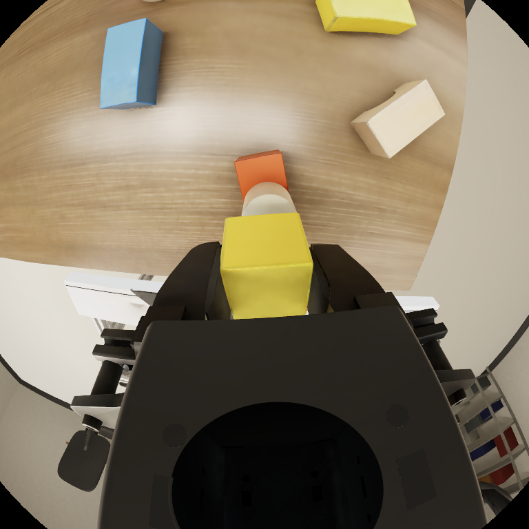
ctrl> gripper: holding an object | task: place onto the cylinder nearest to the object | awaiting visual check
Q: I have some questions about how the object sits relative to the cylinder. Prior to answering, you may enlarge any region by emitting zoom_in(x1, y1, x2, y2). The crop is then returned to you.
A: zoom_in(160, 170, 340, 350)
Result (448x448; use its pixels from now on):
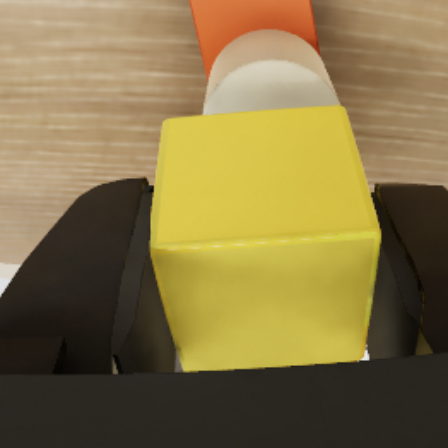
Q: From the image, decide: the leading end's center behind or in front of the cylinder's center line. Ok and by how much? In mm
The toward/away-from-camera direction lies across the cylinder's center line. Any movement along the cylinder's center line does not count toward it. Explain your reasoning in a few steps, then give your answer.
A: Leading end at (259, 179), cylinder at (272, 129)
Gap along the axis ≈ 21.6 mm
Pushed straight on, it lands at (257, 133)
Its miss has a component of 2.4 px away from the viewer
Scale that way ≈ 4.51 px/mm
Offset = 2.4 / 4.51 = 0.5 mm
Answer: 0.5 mm behind
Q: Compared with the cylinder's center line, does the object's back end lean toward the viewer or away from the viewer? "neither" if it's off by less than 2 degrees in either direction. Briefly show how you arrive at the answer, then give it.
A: Leading end at (259, 179)
20 mm back along its center line: (265, 265)
If it were straight, that would be at (260, 242)
The difference has a component of 26.1 px away from the viewer
At about 5.72 px/mm, that's 26.1 / 5.72 = 4.6 mm
Its back end leans asin(4.6 / 20) = 13° that way, so its leading end points toward the viewer
Answer: Away
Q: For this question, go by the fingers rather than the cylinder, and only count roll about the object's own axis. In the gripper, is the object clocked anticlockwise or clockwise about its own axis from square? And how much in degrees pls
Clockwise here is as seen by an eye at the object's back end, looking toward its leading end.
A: 1 degree anticlockwise
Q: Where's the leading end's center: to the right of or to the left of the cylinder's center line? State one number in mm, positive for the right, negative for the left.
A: -3.0
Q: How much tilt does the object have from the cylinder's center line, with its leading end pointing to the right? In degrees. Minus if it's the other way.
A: -1
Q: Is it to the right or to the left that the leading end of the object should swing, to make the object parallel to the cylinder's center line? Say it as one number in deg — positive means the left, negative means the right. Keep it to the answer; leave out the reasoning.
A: -1
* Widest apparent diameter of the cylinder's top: 144 px
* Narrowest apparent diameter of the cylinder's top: 134 px
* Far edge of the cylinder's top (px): (275, 194)
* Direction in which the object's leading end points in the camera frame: [-0.05, -0.71, 0.71]
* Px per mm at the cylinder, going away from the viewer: 4.5
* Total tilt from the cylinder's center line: 13 degrees
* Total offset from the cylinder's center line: 3.1 mm
